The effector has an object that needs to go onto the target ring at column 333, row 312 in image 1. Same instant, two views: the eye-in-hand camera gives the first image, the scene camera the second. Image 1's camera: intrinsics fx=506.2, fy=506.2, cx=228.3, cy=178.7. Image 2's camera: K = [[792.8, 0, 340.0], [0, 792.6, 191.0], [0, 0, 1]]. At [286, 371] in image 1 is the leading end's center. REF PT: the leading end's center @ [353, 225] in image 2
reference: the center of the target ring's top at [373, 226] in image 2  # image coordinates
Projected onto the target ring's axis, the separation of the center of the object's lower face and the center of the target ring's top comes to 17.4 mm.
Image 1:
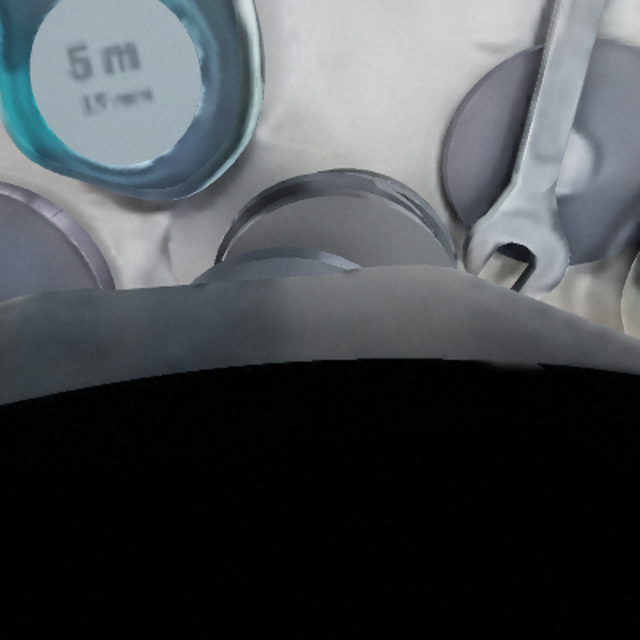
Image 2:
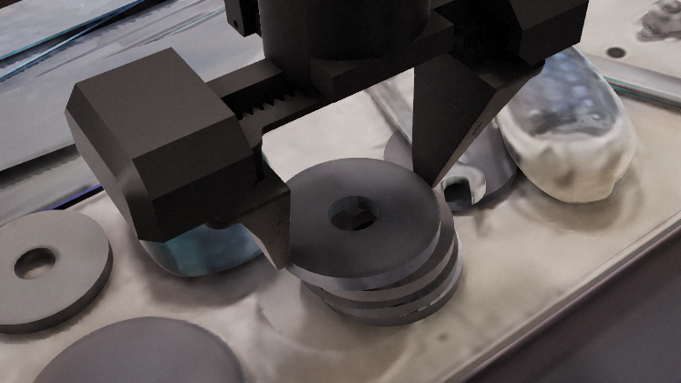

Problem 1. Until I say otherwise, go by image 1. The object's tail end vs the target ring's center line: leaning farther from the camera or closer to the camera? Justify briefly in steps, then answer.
Leading end at [286, 371]
10 mm back along its center line: [287, 394]
If it were straight, that would be at [285, 396]
The difference has a component of 1.2 px closer to the camera
At about 3.26 px/mm, that's 1.2 / 3.26 = 0.4 mm
Its tail end leans asin(0.4 / 10) = 2° that way, so its leading end points farther from the camera
Answer: Closer
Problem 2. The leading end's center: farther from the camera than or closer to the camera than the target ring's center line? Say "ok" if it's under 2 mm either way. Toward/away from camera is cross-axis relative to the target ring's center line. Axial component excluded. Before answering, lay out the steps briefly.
Image 1: leading end at [286, 371], target ring at [333, 312]
Image 2: leading end at [353, 225], target ring at [373, 226]
Let g be the gap along the axis, d the offset away from image 1's camera, and s the offset to the right in image 1
s ≈ -14.4 mm
In image 1 it looks 14.7 mm out along the axis: 0.51 g + 0.86 d + 0.07 s = 14.7
In image 2 it looks 1.0 mm out along the axis: 0.67 g - 0.64 d + 0.38 s = 1.0
Solving: g = 17.3 mm, d = 8.0 mm
Answer: Farther
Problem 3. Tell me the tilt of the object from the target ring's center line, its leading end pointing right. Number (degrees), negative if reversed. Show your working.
Leading end at [286, 371]
10 mm back along its center line: [287, 394]
If it were straight, that would be at [285, 396]
The difference has a component of 2.0 px right
At about 3.86 px/mm, that's 2.0 / 3.86 = 0.5 mm
Its tail end leans asin(0.5 / 10) = 3° that way, so its leading end points left
Answer: -3
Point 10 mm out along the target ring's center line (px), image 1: [336, 330]
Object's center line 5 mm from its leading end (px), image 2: [353, 217]
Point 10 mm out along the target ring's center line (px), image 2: [371, 211]
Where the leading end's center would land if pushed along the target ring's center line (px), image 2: [356, 251]
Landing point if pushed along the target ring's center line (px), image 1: [287, 335]
